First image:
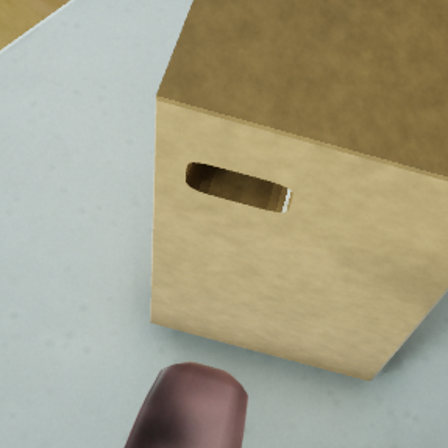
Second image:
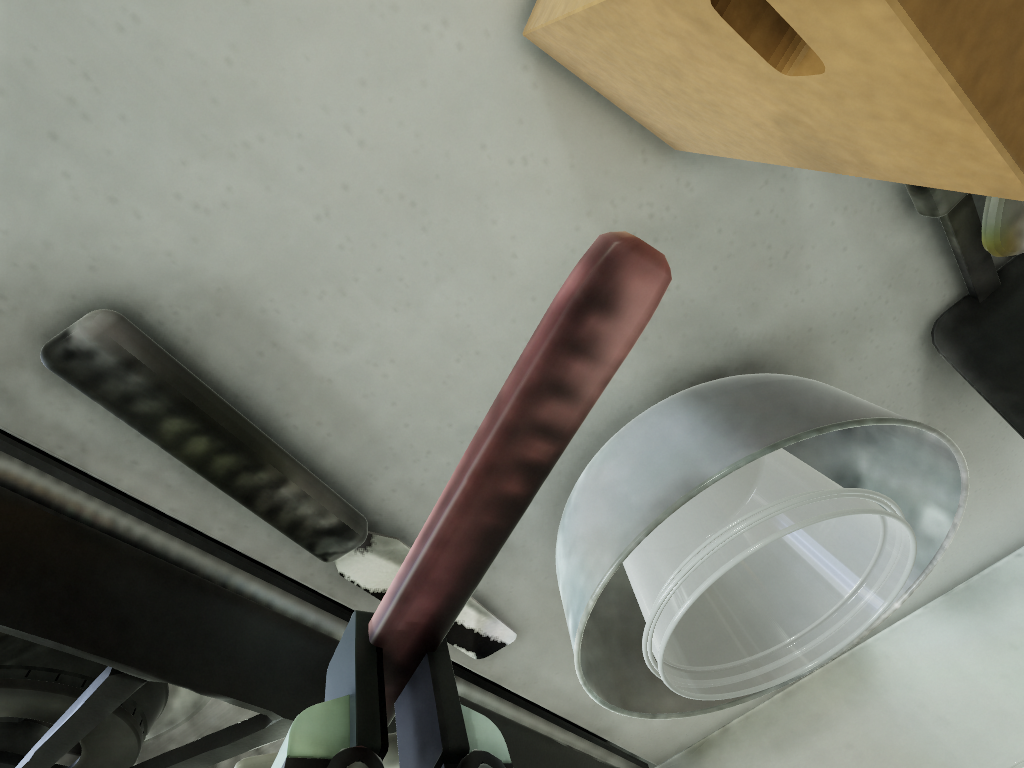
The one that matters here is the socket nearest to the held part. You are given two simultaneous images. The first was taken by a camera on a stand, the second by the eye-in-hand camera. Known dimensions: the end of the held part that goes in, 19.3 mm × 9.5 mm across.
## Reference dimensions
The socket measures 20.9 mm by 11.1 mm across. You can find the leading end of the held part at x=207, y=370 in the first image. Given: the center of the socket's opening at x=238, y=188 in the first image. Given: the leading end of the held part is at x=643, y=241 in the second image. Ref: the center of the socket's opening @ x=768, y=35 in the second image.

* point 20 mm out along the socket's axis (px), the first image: x=210, y=281
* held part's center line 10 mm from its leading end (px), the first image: x=190, y=426
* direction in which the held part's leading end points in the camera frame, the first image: [0.21, -0.83, 0.52]
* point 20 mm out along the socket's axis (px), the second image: x=690, y=162
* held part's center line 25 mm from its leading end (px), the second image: x=576, y=352
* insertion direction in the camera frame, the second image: [0.47, -0.82, -0.34]
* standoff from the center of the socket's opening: 3.4 cm
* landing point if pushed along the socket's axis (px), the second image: x=759, y=53
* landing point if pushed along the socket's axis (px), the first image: x=253, y=206
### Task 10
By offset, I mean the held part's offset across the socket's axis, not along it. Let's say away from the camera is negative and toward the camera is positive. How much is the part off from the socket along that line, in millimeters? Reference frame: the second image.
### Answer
-6 mm
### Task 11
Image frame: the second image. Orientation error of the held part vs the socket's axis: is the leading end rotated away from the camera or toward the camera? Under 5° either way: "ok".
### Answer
ok
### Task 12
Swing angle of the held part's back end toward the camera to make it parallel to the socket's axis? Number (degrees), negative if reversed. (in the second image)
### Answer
0
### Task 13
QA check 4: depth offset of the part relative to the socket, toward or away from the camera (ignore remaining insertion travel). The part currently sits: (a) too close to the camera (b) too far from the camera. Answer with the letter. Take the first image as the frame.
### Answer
b
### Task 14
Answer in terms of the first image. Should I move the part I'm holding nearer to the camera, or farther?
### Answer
I should move it nearer.
